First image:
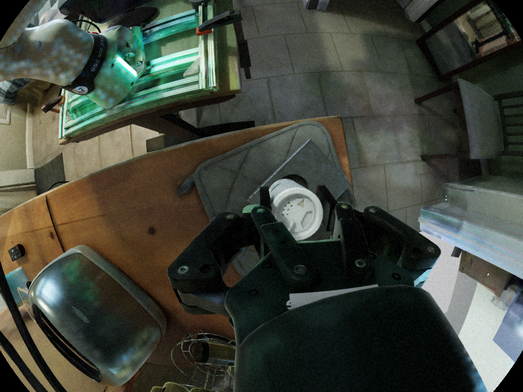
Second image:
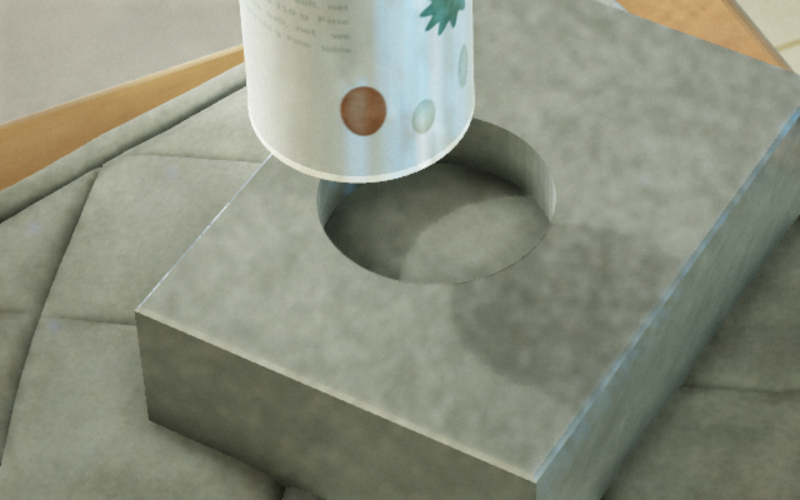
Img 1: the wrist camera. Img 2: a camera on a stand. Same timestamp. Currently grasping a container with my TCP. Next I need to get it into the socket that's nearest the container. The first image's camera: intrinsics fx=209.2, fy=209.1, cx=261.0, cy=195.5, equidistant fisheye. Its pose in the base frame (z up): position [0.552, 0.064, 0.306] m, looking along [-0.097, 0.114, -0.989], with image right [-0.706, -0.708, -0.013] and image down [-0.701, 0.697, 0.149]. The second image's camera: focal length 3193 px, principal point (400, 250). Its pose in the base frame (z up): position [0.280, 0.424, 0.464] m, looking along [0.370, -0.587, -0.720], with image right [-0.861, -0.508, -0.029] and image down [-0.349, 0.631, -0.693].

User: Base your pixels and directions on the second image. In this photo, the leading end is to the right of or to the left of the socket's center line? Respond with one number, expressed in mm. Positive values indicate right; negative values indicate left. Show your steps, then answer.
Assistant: Leading end at (361, 104), socket at (435, 197)
Gap along the axis ≈ 29.7 mm
Pushed straight in, it lands at (367, 219)
Its miss has a component of 69.2 px left
Scale that way ≈ 5.32 px/mm
Offset = 69.2 / 5.32 = 13.0 mm
So: -13.0
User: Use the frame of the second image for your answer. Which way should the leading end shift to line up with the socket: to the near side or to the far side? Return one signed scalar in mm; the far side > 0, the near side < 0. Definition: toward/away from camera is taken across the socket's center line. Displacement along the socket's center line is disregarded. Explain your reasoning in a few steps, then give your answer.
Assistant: Leading end at (361, 104), socket at (435, 197)
Gap along the axis ≈ 29.7 mm
Pushed straight in, it lands at (367, 219)
Its miss has a component of 19.3 px to the near side
Scale that way ≈ 3.78 px/mm
Offset = 19.3 / 3.78 = 5.1 mm
So: 5.1
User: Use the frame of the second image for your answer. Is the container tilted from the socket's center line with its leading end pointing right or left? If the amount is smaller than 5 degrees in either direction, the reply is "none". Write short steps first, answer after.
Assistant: Leading end at (361, 104)
20 mm back along its center line: (357, 23)
If it were straight, that would be at (357, 21)
The difference has a component of 0.5 px right
At about 5.67 px/mm, that's 0.5 / 5.67 = 0.1 mm
Its rear end leans asin(0.1 / 20) = 0° that way
So: none
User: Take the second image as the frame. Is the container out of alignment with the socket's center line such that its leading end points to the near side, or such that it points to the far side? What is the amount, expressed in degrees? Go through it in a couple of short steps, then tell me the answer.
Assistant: If it were straight, the container would be seen about 47° from end-on
It's seen about 46° from end-on
Its rear end leans 47 - 46 = 1° to the near side, so its leading end points to the far side
So: far side, 1 degree
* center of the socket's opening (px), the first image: (293, 191)
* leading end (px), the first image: (285, 196)
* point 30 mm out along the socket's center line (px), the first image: (297, 194)
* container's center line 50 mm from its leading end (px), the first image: (290, 205)
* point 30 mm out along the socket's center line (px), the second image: (432, 80)
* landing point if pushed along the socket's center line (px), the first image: (282, 193)
